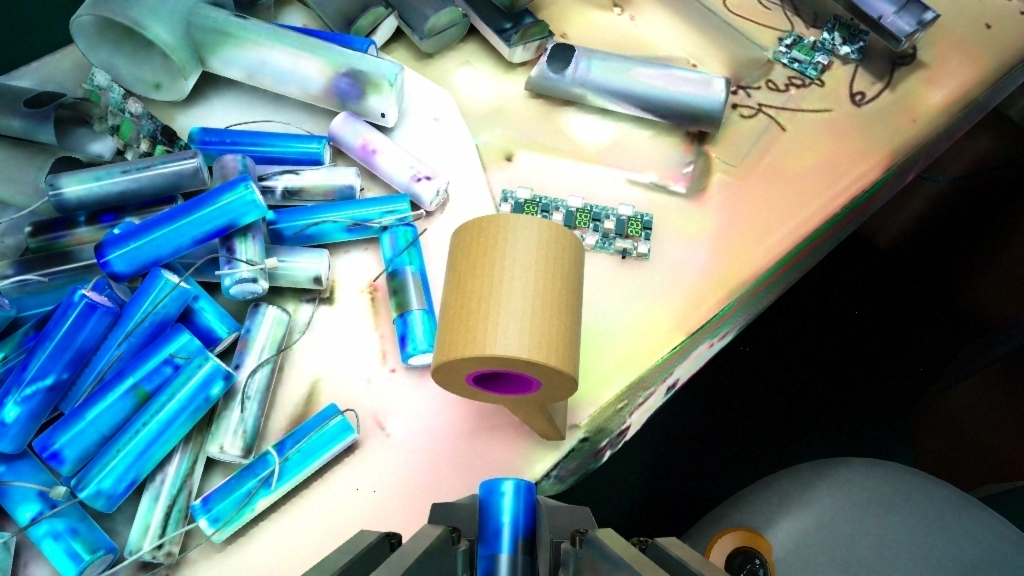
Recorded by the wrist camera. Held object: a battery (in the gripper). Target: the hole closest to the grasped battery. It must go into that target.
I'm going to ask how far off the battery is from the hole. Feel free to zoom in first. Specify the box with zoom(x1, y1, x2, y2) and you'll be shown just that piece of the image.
zoom(370, 276, 670, 576)
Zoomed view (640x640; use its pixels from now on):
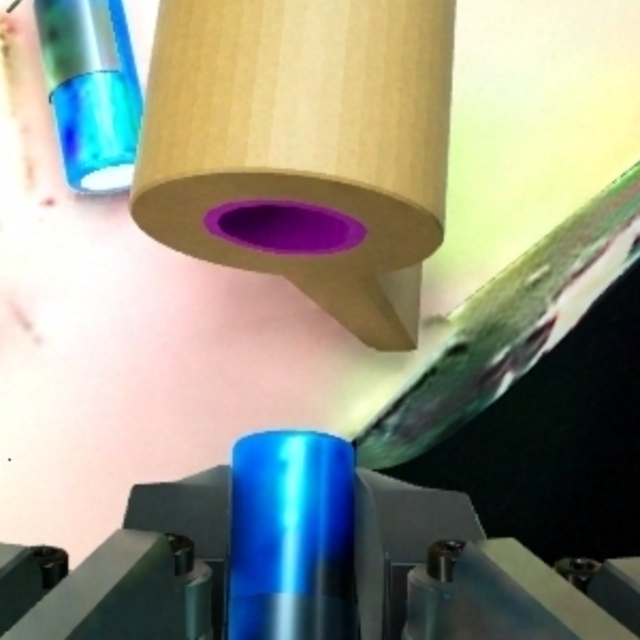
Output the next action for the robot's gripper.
Swing the battery's back end 4° left and 3° to the far side, pivoting on its leading end. Move the battery 4.2 mm left. Then slide it straight in.
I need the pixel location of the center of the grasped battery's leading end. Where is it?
[293, 444]
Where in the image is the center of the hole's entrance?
[285, 229]
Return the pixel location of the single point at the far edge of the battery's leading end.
[291, 459]
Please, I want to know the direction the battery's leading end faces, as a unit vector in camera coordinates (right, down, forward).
[0.02, -0.87, 0.50]
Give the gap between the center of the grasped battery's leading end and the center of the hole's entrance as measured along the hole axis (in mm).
32.3
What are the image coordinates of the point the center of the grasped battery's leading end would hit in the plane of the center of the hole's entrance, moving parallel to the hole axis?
[312, 232]
